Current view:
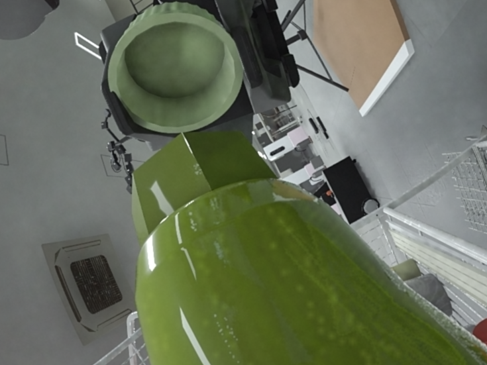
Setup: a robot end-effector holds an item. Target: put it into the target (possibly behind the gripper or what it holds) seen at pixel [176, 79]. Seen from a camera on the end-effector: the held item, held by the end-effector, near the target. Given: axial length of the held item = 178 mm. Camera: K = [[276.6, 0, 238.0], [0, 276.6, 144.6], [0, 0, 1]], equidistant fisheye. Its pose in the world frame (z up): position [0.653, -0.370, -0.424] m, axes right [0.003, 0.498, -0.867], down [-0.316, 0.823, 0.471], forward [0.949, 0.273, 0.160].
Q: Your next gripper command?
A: Swing the item's back end 13 deg left and 2 deg to the far side, pivoting on its leading end. Shift the item 1.7 mm left and 9.2 mm to the near side. Then push it straight in.
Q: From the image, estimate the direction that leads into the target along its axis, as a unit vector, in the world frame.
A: [0.89, -0.45, 0.00]
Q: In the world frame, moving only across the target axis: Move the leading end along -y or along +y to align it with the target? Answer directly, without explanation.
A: -y
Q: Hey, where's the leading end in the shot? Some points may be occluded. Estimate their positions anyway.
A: [198, 187]
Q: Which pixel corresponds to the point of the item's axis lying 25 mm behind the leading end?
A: [263, 309]
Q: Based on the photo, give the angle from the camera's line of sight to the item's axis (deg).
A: 50 deg
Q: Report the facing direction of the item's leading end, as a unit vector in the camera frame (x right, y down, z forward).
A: [-0.43, -0.58, 0.69]
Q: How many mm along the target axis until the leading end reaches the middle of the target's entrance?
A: 25.5 mm
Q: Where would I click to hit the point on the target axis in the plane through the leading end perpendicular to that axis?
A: [183, 152]
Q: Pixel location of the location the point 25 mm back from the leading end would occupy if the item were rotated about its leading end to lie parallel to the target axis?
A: [225, 322]
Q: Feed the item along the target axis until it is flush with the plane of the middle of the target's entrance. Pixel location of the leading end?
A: [186, 110]
